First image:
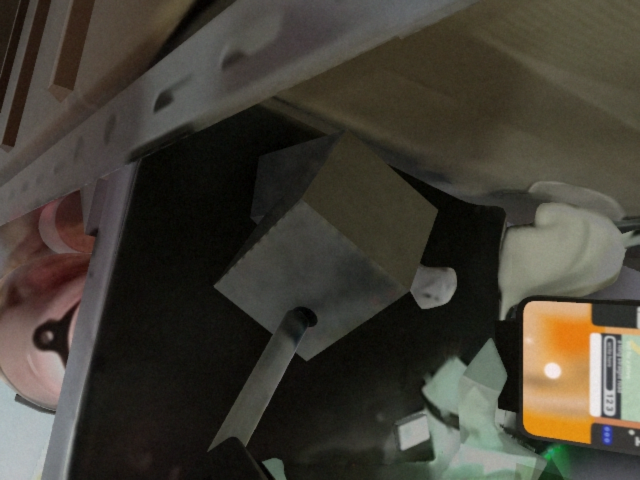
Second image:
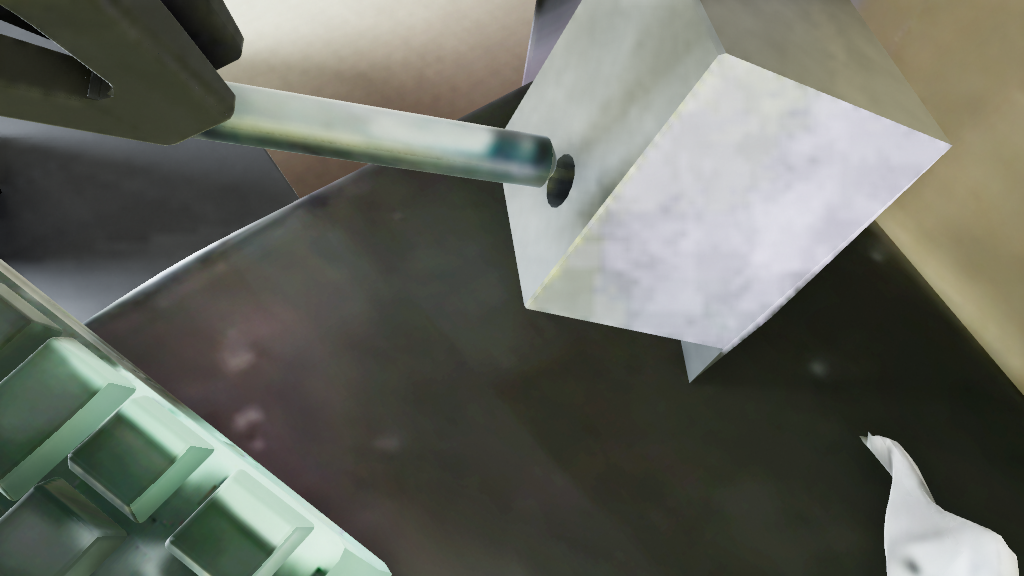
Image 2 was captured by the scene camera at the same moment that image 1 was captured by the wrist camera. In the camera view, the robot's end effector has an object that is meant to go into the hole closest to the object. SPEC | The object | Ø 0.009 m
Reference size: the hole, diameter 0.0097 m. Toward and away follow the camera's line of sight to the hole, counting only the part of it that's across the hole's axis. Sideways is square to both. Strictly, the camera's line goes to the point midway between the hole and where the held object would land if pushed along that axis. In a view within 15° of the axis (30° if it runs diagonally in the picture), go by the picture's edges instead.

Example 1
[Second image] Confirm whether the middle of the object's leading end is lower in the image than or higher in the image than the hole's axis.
Higher

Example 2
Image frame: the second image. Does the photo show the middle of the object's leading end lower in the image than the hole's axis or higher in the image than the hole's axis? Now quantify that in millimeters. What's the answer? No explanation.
Higher, 2 mm

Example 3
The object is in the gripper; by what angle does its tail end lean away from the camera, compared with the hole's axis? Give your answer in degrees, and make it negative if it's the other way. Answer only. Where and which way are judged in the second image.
3.0

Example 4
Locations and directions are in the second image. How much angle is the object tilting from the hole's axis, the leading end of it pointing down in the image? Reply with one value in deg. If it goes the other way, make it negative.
-6.9

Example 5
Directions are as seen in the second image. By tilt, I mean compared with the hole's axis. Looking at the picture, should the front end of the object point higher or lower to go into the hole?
lower
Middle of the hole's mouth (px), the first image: (304,316)
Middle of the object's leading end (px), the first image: (299,314)
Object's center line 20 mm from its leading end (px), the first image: (274,360)
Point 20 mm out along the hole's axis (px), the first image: (282,358)
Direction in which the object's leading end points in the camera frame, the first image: [0.38, -0.66, 0.64]
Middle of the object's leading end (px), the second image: (552,163)
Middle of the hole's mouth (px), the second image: (560,180)
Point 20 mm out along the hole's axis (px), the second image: (456,151)
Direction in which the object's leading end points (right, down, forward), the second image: [0.93, 0.09, 0.36]
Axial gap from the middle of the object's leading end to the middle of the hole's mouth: 2 mm
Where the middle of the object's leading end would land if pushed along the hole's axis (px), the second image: (561,166)
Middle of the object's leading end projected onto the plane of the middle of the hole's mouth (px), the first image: (301,311)
